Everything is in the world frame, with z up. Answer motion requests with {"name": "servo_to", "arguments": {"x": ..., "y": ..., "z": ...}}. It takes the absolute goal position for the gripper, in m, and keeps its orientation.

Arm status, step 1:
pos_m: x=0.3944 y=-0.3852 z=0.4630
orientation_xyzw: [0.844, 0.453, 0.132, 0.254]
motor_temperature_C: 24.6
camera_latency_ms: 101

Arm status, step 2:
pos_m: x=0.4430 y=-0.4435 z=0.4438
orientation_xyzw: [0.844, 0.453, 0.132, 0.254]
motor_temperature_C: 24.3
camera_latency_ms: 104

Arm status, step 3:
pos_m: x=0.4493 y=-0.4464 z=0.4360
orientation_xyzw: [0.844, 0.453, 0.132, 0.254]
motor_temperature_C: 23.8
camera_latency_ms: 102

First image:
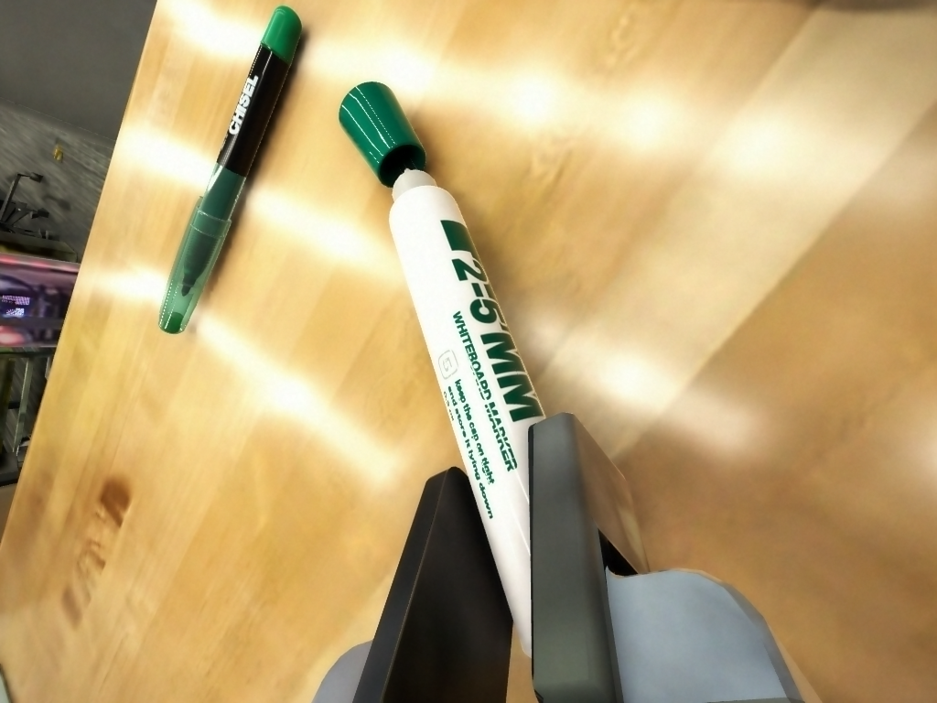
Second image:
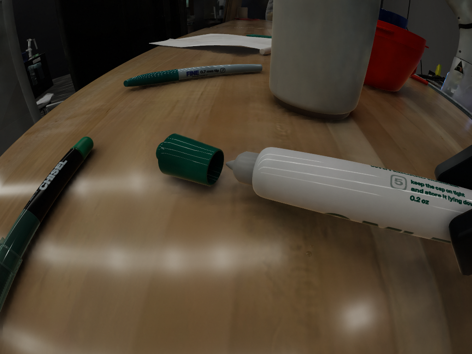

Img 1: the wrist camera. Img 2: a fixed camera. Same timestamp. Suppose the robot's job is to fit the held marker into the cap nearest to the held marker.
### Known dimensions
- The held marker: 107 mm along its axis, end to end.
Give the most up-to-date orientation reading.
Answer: [0.844, 0.453, 0.132, 0.254]
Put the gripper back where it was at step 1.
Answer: {"name": "servo_to", "arguments": {"x": 0.3944, "y": -0.3852, "z": 0.4630}}
